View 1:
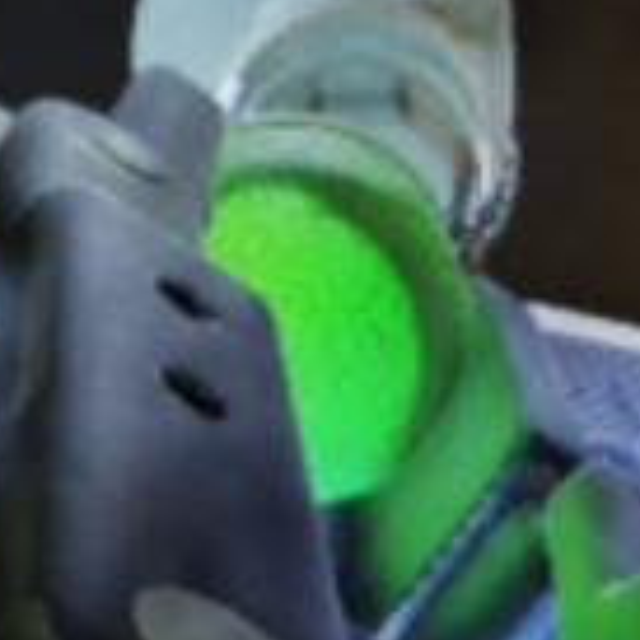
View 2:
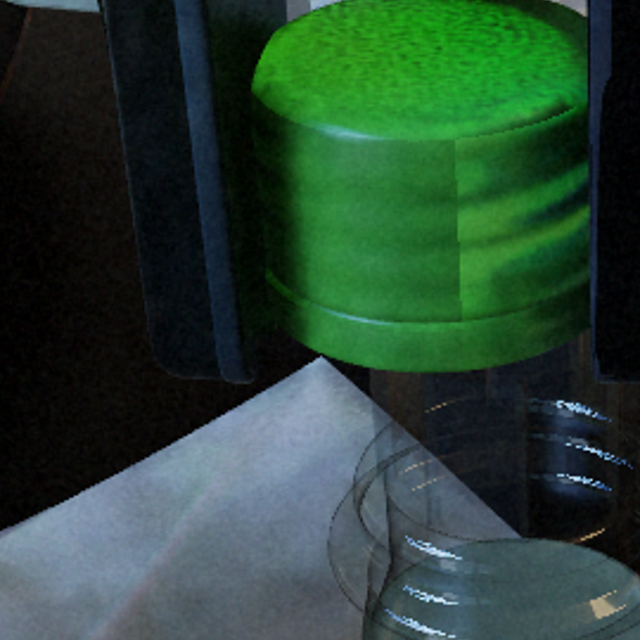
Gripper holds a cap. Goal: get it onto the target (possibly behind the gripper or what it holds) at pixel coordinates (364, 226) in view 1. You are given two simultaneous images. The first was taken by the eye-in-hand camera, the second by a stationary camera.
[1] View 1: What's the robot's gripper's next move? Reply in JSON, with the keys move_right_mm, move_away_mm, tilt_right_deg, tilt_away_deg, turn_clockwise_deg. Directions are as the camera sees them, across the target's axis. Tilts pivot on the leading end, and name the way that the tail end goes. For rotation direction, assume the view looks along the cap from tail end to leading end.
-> {"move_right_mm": 6.2, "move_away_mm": -1.8, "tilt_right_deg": -1, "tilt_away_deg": 0, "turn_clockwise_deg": 0}
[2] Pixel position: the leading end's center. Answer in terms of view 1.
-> (288, 274)
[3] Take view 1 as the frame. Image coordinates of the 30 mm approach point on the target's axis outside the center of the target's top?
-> (381, 349)
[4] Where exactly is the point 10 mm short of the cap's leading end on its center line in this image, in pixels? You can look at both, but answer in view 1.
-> (289, 313)
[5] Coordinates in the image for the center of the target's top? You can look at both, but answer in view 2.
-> (503, 313)
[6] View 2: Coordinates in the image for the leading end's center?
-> (441, 281)
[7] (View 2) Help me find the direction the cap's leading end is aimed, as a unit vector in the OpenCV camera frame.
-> [0.05, 0.82, 0.57]
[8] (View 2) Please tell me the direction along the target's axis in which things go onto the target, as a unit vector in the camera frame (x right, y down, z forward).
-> [0.06, 0.81, 0.58]
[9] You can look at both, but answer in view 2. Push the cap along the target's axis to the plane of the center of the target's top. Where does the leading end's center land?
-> (445, 349)
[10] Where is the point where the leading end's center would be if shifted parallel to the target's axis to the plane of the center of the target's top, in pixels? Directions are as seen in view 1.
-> (288, 253)
